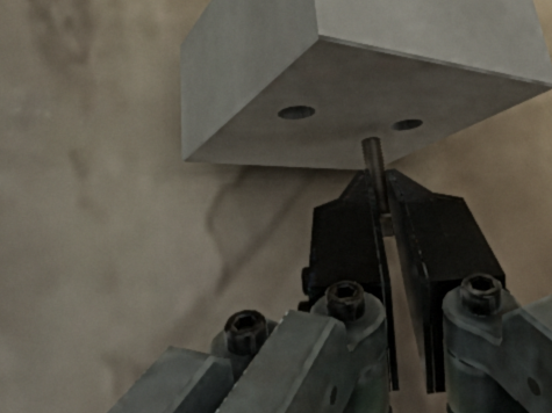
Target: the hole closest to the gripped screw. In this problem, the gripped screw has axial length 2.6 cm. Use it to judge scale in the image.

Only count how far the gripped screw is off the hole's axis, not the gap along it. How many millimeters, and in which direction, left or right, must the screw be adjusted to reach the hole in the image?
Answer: 10.2 mm, right

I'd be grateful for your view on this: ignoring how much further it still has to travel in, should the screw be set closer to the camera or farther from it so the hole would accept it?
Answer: farther

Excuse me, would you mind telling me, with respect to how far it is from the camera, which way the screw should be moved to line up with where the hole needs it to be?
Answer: Farther from the camera
